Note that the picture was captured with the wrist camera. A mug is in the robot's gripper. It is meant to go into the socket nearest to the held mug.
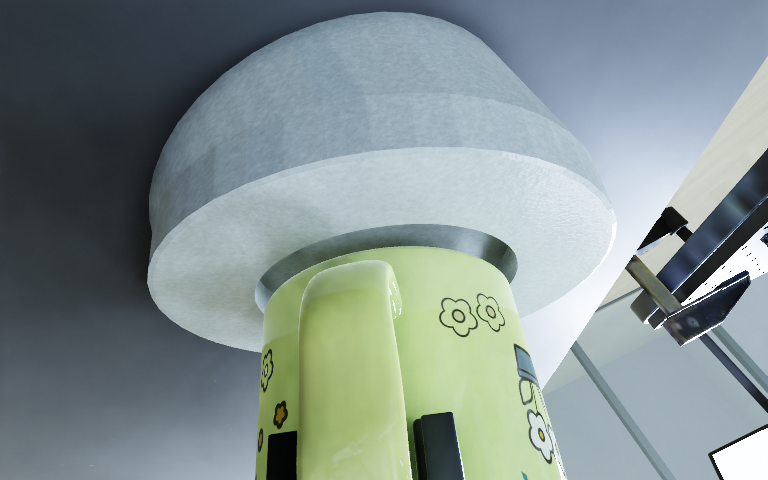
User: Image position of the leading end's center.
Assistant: [388, 312]
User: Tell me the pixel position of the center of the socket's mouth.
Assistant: [388, 291]
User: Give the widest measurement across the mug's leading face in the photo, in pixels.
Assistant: 246
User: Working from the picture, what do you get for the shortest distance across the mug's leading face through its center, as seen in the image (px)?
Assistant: 111
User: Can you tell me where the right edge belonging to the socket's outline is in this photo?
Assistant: [516, 274]
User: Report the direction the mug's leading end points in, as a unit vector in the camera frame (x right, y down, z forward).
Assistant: [-0.10, -0.82, 0.56]
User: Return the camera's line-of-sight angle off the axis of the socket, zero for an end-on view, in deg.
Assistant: 67
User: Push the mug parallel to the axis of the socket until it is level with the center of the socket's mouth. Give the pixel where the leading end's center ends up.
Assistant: [386, 298]
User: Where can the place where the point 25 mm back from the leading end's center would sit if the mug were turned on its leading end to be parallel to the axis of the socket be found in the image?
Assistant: [398, 385]
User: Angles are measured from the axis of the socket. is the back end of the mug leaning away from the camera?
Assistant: no
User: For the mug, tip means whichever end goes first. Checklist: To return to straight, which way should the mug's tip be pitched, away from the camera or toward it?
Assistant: The tip should be pitched 5° toward the camera.
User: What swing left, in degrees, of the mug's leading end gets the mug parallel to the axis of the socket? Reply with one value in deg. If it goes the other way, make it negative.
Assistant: 1
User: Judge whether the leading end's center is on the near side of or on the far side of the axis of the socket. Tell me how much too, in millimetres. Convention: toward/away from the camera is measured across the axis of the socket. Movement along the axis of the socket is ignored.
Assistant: 5.9 mm to the far side
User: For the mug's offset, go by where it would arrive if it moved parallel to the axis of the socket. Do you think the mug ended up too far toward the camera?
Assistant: No
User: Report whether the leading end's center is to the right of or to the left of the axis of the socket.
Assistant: Left
